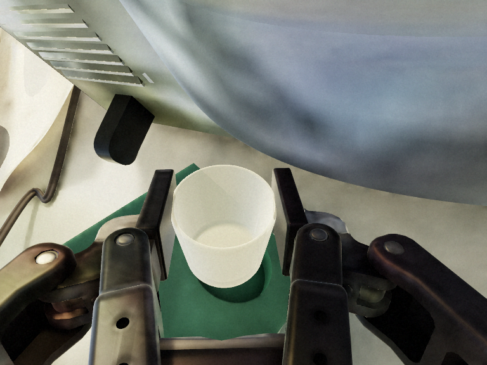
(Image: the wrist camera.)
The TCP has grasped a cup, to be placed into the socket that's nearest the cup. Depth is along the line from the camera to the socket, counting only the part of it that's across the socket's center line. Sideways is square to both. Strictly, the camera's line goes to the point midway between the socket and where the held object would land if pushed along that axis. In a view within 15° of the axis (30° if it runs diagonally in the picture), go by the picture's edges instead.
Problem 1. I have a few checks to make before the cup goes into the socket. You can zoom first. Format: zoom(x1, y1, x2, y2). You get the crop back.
zoom(100, 155, 310, 365)
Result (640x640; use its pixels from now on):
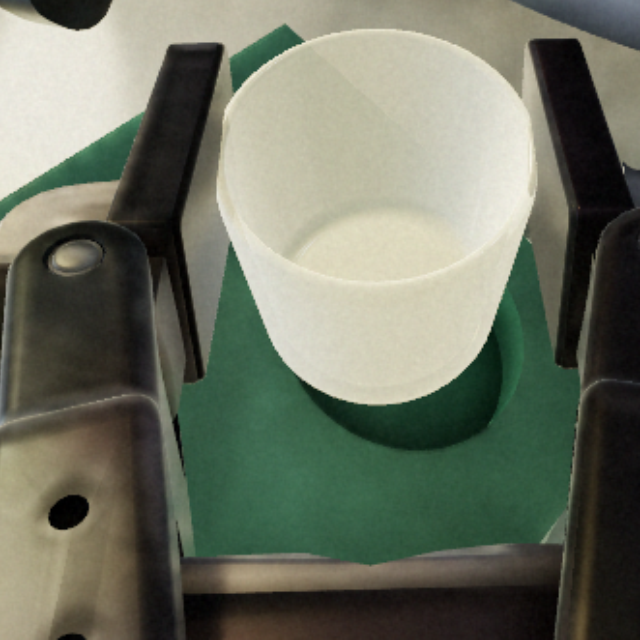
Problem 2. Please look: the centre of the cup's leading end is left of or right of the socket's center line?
Left
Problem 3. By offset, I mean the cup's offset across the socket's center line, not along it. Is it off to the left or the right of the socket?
left
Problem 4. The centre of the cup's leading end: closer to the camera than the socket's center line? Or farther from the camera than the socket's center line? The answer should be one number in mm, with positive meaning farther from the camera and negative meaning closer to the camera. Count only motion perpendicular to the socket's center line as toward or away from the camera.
-2.8
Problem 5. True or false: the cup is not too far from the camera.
True
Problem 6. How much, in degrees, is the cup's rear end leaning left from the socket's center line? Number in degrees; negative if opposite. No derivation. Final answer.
14
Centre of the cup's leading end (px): (379, 301)
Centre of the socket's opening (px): (406, 325)
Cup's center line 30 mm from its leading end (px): (377, 186)
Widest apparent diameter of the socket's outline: 252 px
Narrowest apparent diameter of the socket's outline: 220 px
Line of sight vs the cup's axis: 28°
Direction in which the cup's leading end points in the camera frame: [-0.03, 0.64, 0.77]
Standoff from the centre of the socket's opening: 7.2 mm
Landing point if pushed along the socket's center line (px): (368, 322)
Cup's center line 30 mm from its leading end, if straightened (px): (437, 193)
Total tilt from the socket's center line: 15°
